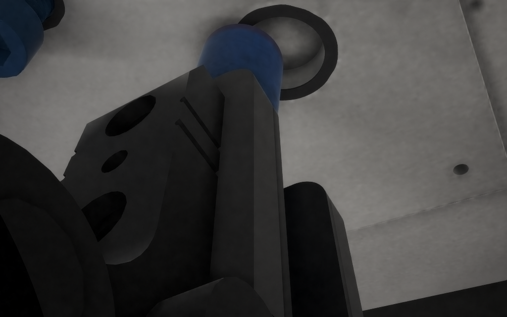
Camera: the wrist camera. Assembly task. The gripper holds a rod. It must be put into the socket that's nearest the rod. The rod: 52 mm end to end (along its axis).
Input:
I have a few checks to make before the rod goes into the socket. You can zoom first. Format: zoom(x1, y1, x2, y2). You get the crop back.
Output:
zoom(120, 0, 350, 230)
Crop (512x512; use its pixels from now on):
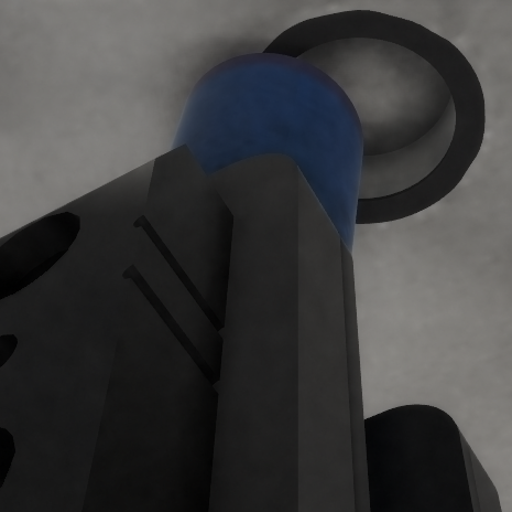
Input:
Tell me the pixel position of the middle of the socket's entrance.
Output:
(359, 122)
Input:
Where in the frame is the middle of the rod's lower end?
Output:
(273, 135)
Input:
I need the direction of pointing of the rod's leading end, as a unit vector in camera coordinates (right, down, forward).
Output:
[0.10, -0.66, 0.74]
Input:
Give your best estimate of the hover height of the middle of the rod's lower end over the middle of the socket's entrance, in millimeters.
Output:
4.8 mm
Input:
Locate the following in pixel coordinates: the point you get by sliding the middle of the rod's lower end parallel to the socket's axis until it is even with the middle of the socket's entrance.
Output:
(278, 107)
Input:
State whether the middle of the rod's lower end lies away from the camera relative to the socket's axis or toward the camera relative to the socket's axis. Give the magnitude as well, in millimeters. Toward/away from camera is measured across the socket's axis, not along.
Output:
Toward, 0.4 mm
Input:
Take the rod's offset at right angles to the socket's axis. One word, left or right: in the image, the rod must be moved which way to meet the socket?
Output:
right
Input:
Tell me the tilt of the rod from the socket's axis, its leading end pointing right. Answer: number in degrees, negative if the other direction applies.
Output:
+1
